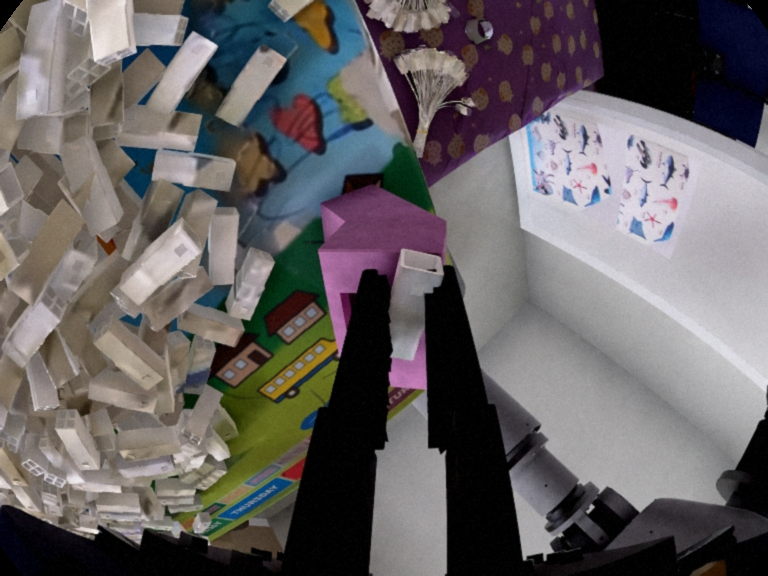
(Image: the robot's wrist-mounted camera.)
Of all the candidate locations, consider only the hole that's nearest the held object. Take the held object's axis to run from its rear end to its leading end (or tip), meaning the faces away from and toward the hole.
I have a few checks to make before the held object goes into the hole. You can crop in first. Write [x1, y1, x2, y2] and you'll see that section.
[230, 100, 610, 480]
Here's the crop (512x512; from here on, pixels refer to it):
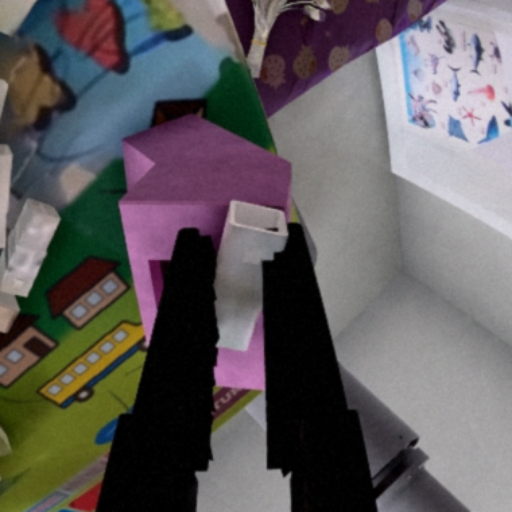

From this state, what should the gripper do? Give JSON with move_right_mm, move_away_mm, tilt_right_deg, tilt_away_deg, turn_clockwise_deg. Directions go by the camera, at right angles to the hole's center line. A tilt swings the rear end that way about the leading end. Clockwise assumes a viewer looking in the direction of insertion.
{"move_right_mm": -7.1, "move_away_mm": 20.6, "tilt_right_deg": -8, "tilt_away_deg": 2, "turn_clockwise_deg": -16}

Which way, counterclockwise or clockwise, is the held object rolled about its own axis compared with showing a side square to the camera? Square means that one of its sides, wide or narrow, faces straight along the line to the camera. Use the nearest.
Clockwise

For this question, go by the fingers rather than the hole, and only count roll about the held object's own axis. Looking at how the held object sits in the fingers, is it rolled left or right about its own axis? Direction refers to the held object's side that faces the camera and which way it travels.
Right
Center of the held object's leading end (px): (240, 265)
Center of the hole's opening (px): (186, 317)
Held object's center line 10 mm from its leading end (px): (240, 297)
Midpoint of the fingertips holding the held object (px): (241, 261)
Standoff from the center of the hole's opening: 4.0 mm
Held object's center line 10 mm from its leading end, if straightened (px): (232, 296)
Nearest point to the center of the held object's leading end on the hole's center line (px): (181, 328)
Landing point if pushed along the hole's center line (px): (243, 255)
